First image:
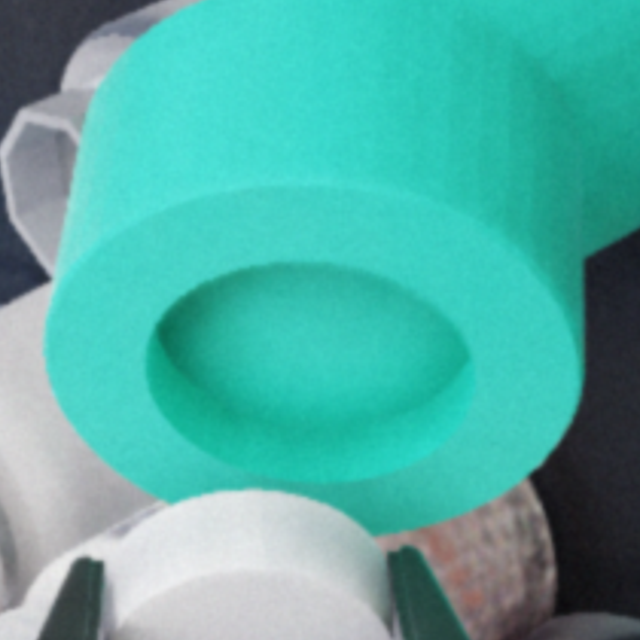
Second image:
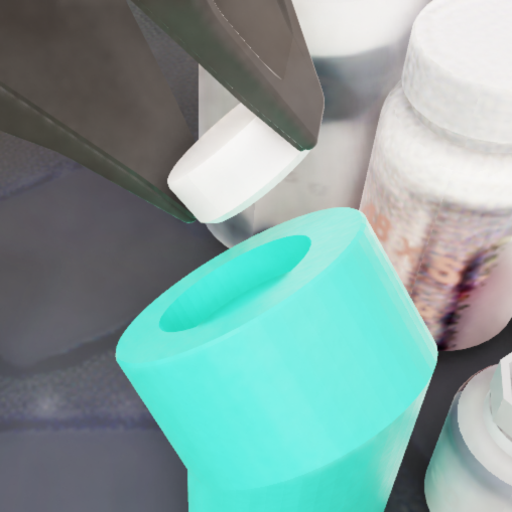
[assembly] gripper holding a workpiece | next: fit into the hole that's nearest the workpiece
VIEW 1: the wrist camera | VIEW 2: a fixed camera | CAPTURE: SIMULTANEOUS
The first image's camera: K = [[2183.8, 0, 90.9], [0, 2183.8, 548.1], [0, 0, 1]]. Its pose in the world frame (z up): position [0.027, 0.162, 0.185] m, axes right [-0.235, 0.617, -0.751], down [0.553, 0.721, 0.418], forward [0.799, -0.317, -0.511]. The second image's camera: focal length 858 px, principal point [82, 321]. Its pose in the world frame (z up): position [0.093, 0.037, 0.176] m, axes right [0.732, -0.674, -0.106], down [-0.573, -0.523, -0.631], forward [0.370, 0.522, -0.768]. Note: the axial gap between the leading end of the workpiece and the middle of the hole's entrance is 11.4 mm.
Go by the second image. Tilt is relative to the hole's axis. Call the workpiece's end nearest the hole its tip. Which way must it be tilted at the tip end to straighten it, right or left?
left

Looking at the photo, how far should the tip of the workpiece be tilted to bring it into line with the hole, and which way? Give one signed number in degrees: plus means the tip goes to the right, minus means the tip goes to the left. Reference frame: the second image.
-10.0°

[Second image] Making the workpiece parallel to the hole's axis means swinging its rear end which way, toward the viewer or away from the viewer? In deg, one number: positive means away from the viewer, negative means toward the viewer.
1.4

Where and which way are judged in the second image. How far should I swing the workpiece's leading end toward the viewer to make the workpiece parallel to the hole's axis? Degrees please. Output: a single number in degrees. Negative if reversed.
1.4

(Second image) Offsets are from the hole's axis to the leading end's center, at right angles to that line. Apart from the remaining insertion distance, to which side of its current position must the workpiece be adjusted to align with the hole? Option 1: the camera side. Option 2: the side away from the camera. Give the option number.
1

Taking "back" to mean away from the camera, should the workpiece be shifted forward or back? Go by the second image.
forward

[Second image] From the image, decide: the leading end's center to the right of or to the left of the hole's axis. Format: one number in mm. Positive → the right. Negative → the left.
14

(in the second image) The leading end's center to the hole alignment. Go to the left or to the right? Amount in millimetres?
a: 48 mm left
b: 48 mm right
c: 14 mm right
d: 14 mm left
d
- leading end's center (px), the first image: [244, 582]
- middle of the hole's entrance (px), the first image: [308, 378]
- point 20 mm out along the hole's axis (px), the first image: [291, 556]
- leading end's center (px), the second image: [263, 176]
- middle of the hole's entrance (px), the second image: [232, 282]
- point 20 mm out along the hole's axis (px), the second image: [173, 184]
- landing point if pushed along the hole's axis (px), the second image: [294, 230]
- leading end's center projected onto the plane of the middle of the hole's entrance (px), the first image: [255, 487]

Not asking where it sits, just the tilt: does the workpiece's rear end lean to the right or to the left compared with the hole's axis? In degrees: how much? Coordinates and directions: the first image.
right, 6.6°

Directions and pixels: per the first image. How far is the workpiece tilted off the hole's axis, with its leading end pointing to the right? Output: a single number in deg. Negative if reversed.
-6.6

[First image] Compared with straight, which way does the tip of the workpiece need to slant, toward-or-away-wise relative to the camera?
Toward the camera

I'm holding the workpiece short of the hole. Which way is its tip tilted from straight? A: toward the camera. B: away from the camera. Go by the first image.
B
